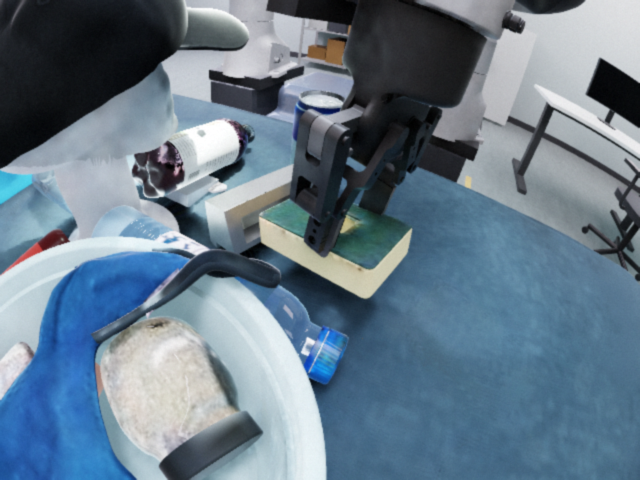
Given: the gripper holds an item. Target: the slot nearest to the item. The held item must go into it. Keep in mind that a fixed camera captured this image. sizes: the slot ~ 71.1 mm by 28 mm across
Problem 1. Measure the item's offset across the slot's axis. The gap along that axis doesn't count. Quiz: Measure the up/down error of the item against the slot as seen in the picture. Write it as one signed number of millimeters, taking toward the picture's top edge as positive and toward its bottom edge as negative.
+7.2 mm
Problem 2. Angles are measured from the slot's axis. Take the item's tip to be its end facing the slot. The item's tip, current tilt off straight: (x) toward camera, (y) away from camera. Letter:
x
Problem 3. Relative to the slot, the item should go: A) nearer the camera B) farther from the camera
B
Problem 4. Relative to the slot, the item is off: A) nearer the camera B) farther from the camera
A
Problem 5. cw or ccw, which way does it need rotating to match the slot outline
ccw
